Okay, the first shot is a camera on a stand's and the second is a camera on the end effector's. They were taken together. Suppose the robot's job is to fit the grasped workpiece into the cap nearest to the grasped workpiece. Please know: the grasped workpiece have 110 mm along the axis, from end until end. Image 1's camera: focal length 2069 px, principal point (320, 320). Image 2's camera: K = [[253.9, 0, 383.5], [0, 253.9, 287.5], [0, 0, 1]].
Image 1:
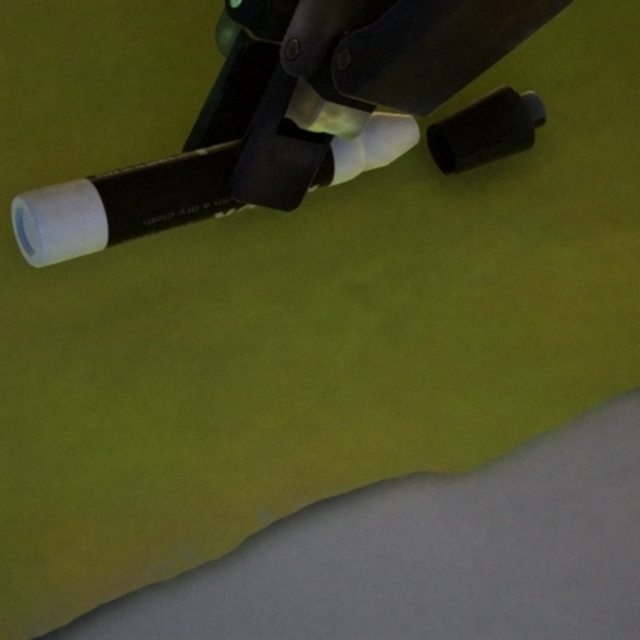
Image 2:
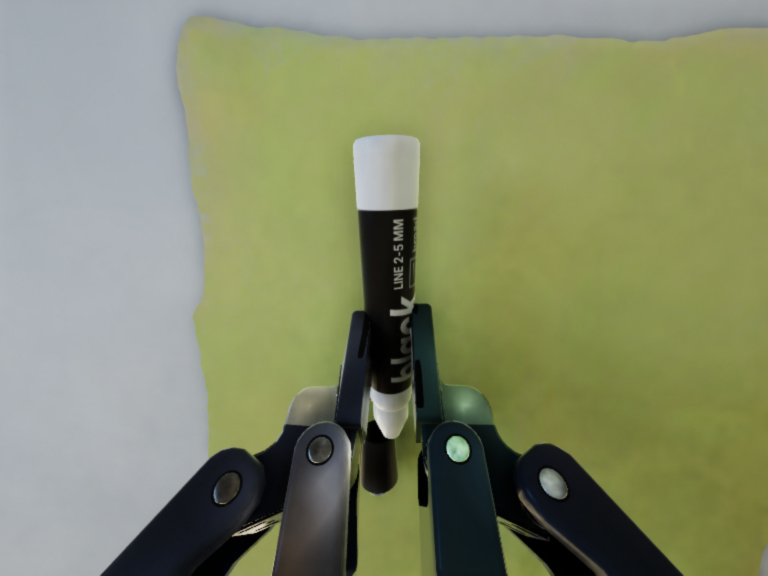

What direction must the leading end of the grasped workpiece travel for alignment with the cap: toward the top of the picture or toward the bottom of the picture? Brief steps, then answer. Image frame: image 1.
Leading end at (411, 130), cap at (442, 150)
Gap along the axis ≈ 5.1 mm
Pushed straight in, it lands at (428, 122)
Its miss has a component of 31.2 px toward the top of the picture
Scale that way ≈ 3.79 px/mm
Offset = 31.2 / 3.79 = 8.2 mm
Final answer: Down
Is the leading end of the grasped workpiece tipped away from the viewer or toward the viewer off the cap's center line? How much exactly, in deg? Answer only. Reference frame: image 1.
Away, 8°
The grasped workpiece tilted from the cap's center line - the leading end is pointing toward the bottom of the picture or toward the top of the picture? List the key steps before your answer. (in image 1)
Leading end at (411, 130)
50 mm back along its center line: (244, 174)
If it were straight, that would be at (245, 203)
The difference has a component of 27.2 px toward the top of the picture
At about 3.93 px/mm, that's 27.2 / 3.93 = 6.9 mm
Its back end leans asin(6.9 / 50) = 8° that way, so its leading end points toward the bottom of the picture
Final answer: Down
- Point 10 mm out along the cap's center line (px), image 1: (409, 165)
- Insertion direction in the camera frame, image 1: [0.86, -0.40, 0.30]
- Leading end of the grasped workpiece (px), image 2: (391, 430)
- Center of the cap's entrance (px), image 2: (377, 431)
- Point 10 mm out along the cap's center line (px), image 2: (377, 411)
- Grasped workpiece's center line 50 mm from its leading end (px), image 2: (389, 330)
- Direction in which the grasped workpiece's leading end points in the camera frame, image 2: [0.02, 0.93, 0.36]
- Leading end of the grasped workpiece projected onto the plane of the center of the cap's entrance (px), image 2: (391, 440)
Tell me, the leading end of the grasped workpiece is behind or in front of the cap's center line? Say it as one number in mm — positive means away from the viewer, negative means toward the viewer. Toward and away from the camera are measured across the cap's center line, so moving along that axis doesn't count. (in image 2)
-5.7
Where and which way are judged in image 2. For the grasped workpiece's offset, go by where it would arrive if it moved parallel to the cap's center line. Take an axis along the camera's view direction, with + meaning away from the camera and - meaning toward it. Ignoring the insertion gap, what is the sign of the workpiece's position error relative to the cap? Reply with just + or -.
-
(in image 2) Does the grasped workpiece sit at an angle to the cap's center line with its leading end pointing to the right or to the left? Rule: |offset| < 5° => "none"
none
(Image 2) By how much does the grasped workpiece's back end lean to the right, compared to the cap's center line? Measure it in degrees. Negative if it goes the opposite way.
-1
